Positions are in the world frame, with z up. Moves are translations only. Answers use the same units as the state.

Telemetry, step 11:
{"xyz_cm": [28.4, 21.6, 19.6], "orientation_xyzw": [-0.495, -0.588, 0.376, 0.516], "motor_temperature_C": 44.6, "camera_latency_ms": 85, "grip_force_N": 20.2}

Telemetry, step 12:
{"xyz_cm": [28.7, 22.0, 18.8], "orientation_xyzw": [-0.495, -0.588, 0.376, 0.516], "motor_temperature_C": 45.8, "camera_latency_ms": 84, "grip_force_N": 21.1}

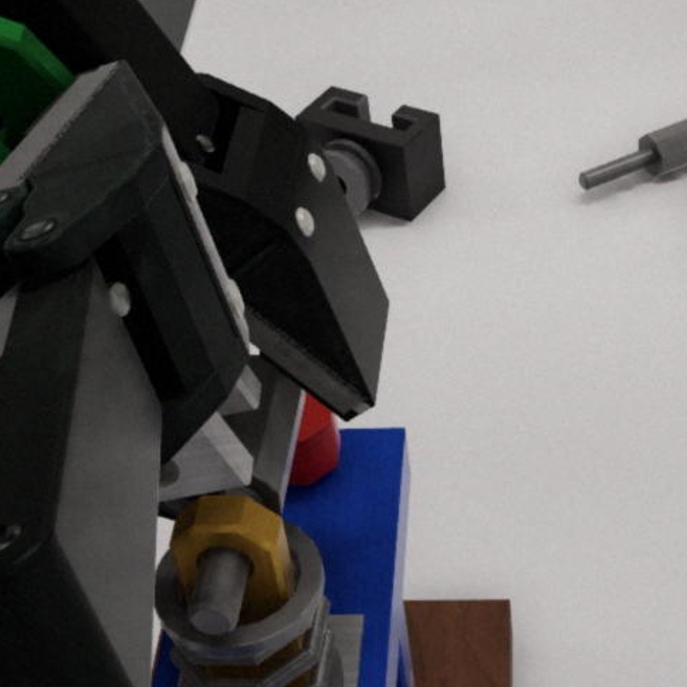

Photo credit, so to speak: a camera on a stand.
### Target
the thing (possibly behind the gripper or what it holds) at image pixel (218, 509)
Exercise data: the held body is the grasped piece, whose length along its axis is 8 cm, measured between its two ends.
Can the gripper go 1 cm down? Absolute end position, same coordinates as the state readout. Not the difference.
[28.7, 22.0, 17.8]
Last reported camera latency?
84 ms
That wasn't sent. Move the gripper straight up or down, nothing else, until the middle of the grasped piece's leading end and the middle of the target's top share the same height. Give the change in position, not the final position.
[0.0, 0.0, -1.6]
